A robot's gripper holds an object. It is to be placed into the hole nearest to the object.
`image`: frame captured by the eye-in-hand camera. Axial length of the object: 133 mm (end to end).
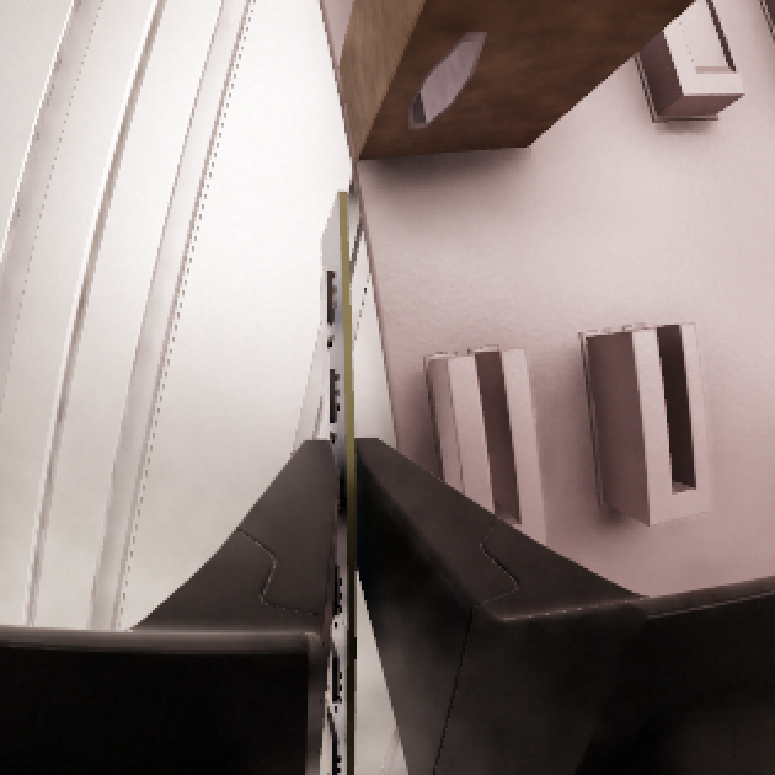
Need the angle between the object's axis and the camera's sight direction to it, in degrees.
74

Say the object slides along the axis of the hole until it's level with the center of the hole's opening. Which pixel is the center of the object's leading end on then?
(314, 116)

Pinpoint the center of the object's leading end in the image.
(331, 218)

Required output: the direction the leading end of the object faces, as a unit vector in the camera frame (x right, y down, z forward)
[-0.02, -1.00, 0.03]

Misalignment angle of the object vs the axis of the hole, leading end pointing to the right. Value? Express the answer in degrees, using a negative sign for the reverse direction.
6

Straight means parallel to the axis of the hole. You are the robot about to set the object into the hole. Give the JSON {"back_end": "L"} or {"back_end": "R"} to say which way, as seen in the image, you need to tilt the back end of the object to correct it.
{"back_end": "R"}

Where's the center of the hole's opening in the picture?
(441, 88)

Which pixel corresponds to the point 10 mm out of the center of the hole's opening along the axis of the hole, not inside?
(454, 145)

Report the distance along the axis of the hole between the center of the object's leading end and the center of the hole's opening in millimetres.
18.0 mm

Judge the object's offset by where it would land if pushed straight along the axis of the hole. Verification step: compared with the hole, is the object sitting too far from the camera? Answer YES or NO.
YES

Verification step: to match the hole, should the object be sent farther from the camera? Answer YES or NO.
NO

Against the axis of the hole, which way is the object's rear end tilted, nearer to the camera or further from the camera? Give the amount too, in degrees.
4 degrees nearer

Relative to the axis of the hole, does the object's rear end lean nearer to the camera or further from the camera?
nearer

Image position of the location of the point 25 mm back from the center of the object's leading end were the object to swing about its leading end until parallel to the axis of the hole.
(355, 370)
